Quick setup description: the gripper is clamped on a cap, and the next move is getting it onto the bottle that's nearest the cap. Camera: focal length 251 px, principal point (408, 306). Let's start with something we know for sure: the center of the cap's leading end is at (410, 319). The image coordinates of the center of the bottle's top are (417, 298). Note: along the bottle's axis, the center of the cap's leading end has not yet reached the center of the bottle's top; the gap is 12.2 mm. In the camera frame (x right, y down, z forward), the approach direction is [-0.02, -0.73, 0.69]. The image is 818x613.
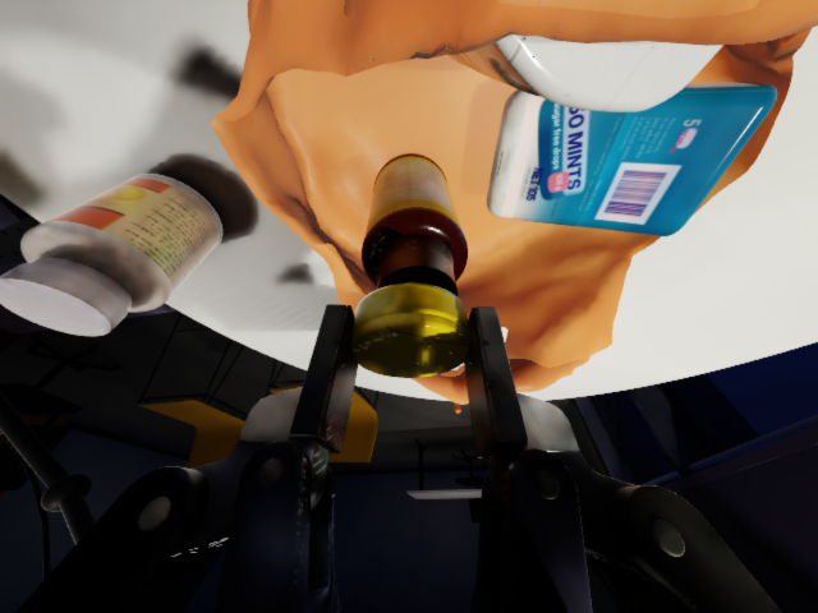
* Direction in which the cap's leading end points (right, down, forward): [-0.01, -0.80, 0.60]
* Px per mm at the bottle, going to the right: 2.5
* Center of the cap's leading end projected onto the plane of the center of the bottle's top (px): (409, 296)
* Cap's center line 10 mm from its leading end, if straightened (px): (411, 341)

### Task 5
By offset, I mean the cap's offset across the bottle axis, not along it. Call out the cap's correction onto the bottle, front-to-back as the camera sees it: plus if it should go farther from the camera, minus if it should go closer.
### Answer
+1 mm

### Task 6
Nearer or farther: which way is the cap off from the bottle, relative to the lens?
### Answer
Nearer

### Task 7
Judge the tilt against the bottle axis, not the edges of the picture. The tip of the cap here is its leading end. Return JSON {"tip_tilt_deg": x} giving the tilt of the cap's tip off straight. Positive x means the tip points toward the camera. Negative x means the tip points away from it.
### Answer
{"tip_tilt_deg": 7}

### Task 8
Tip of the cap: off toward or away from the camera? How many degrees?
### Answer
Toward, 7°
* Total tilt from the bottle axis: 7°
